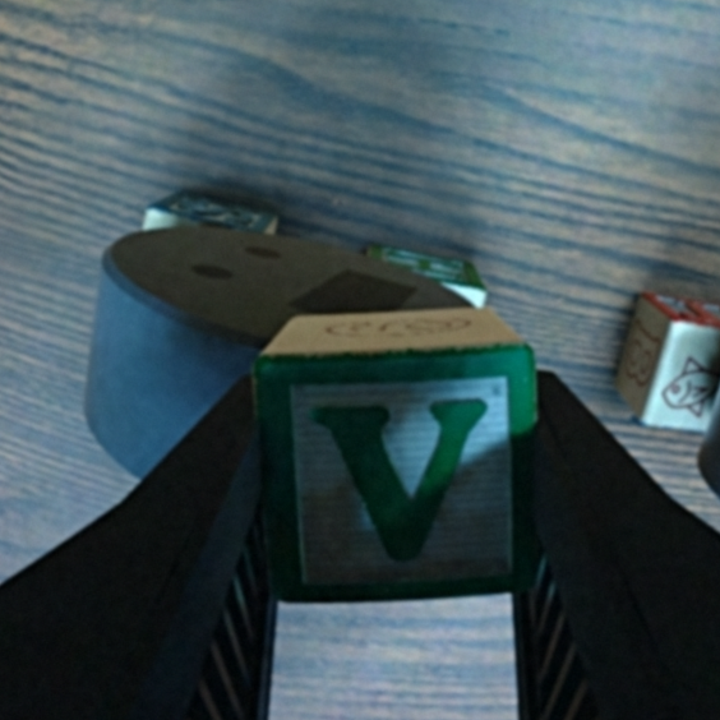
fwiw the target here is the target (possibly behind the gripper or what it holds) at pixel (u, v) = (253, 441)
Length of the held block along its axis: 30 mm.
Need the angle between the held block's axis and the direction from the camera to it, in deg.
15
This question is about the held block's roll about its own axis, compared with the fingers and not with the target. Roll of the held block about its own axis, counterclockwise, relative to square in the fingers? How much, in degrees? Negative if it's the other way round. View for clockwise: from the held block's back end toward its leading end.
2
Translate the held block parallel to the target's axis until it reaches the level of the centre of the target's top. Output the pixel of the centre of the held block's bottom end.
(395, 401)
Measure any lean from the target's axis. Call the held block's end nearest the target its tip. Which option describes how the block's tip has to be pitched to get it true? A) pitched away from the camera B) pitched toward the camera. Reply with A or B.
B
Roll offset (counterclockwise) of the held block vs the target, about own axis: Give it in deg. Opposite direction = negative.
15
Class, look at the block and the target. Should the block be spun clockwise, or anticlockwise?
clockwise
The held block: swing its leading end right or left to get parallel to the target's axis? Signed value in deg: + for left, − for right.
2
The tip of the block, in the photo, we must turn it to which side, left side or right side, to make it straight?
left
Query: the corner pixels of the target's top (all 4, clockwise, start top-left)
(213, 331), (329, 358), (291, 537), (184, 512)
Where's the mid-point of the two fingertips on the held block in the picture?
(397, 411)
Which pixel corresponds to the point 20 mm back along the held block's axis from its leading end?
(397, 455)
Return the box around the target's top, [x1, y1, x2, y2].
[184, 331, 329, 537]
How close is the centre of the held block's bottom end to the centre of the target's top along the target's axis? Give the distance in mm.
4.1 mm
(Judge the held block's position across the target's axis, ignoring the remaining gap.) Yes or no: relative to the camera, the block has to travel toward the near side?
No
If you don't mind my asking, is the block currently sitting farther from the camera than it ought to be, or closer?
closer
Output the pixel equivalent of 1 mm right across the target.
6.6
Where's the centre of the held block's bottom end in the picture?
(395, 412)
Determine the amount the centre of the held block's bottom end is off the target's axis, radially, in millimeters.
22.5
